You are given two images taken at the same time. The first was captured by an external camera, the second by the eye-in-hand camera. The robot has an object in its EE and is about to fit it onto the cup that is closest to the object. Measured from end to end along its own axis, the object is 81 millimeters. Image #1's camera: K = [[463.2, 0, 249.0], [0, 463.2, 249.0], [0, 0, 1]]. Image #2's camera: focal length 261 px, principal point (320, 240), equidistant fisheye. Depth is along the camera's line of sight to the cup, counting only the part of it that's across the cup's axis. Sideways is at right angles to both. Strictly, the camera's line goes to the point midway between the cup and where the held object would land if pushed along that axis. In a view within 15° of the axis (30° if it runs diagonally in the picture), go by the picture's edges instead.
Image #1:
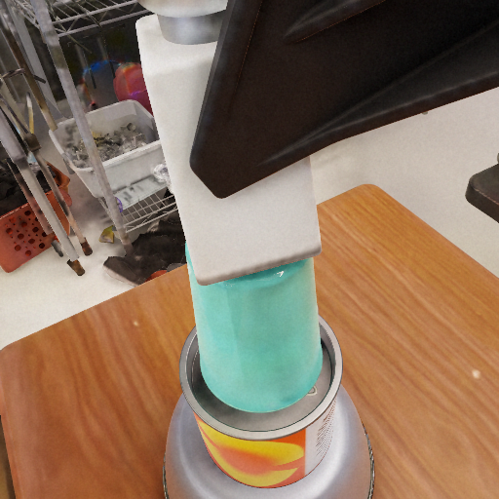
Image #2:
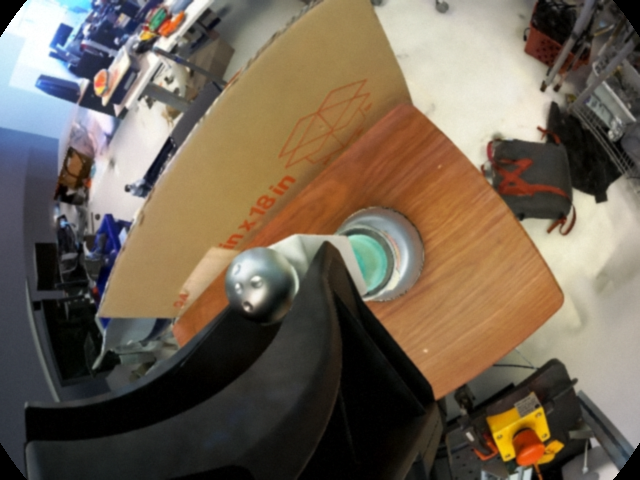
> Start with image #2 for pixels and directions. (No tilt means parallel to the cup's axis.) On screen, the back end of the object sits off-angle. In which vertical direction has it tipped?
Up
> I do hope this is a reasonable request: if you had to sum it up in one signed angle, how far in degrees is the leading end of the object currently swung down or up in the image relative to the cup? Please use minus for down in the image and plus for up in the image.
-4°
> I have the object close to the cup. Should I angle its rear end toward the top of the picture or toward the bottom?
Bottom
